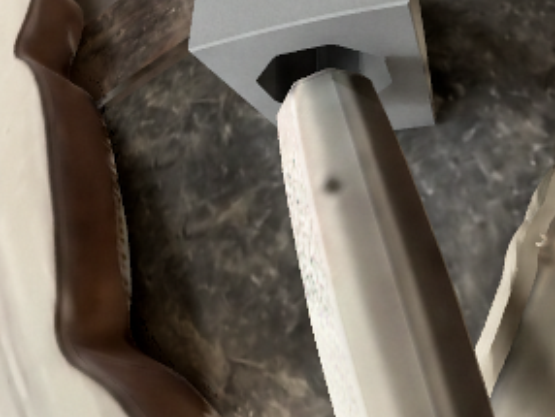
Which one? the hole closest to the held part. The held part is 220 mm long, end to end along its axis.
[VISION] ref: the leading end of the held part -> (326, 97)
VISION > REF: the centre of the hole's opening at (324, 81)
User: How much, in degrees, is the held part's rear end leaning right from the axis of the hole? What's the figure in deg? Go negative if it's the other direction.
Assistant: 10
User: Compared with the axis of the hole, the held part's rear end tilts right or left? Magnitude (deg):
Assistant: right, 10 degrees
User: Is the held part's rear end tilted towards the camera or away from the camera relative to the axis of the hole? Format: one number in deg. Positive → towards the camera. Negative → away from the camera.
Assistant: 15
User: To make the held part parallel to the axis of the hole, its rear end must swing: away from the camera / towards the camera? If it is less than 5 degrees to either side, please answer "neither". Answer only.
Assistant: away
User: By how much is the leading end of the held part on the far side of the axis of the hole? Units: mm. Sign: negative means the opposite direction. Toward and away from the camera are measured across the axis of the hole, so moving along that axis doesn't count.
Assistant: -2
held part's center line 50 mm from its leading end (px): (387, 315)
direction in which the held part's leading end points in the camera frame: [-0.26, -0.85, 0.46]
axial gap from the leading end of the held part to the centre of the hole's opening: 5 mm
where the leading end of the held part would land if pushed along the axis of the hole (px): (325, 77)
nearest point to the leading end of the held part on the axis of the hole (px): (325, 100)
